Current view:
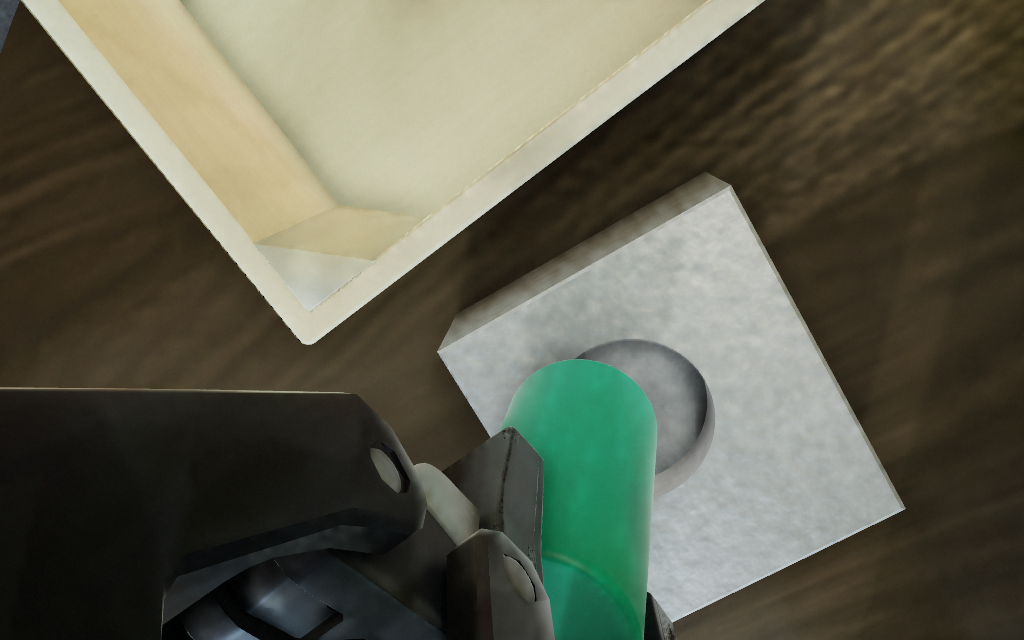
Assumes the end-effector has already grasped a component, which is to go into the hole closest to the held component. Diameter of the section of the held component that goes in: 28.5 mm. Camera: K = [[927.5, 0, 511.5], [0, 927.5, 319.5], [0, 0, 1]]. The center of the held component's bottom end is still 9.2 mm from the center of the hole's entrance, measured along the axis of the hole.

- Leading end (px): (581, 427)
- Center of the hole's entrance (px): (629, 422)
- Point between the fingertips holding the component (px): (534, 559)
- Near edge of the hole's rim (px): (619, 339)
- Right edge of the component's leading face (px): (658, 423)
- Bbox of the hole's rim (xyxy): [544, 338, 714, 501]
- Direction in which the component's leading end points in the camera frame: [0.18, -0.35, 0.92]
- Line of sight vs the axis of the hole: 20°
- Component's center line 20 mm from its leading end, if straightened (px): (583, 467)
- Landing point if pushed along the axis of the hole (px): (580, 411)
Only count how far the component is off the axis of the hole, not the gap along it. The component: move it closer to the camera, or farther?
Farther
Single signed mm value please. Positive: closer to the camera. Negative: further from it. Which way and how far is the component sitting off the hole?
3
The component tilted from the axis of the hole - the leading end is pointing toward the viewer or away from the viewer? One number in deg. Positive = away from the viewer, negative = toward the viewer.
-6
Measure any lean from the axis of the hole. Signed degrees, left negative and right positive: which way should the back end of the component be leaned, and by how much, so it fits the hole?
+8°
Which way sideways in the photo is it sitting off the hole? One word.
left
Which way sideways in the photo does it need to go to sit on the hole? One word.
right
